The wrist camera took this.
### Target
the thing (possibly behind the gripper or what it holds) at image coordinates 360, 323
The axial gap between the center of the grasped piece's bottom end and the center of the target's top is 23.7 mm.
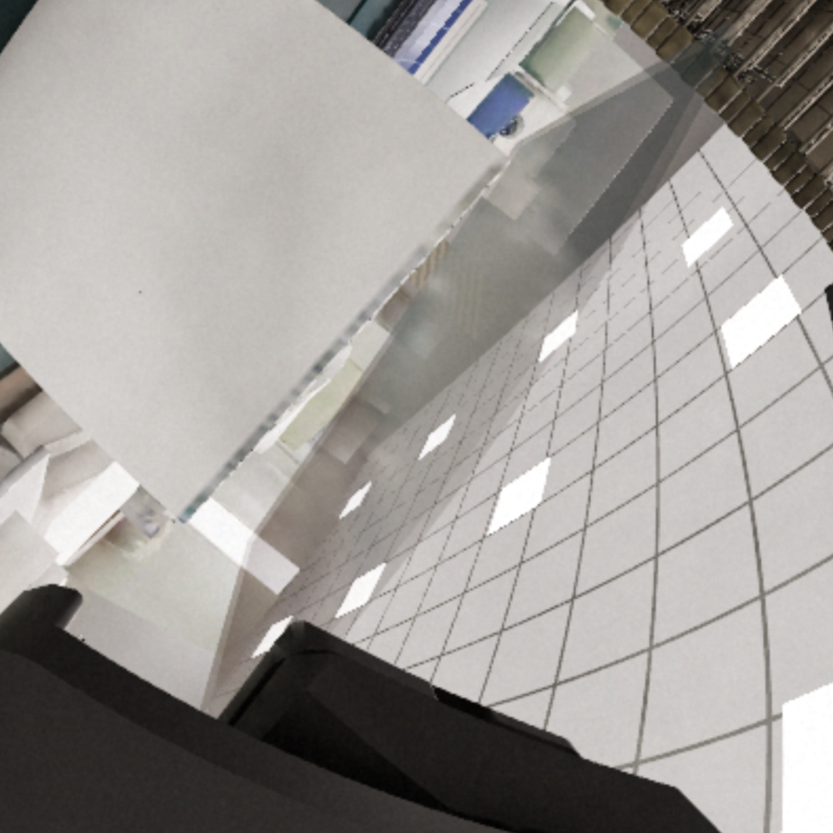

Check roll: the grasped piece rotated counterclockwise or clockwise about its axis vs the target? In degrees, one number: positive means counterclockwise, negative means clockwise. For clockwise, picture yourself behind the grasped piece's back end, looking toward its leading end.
-6.6

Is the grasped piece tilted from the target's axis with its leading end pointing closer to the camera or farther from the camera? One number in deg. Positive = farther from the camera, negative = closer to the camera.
-4.5

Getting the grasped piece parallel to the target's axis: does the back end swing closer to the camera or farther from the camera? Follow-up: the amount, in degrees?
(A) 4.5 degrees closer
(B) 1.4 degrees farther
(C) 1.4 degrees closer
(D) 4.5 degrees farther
A

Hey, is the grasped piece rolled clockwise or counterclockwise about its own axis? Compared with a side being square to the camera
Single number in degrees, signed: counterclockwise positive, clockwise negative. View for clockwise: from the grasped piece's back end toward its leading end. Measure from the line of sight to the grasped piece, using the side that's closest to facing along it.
7.3

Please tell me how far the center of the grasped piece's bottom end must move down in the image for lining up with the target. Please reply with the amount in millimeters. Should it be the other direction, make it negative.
-8.0

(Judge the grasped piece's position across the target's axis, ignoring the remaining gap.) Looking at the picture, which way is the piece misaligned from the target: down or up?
Down

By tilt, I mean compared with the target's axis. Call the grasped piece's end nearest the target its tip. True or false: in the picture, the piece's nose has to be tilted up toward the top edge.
True

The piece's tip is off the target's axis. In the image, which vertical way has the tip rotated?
Down

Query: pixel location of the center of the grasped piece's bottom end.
[399, 389]

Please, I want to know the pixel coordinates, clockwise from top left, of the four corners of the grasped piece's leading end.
[516, 142], [731, 22], [172, 808], [247, 540]

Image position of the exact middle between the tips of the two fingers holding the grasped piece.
[297, 650]

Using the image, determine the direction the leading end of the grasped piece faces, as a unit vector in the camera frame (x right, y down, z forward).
[-0.83, -0.55, -0.07]

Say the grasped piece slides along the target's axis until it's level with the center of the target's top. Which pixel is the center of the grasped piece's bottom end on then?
[344, 341]
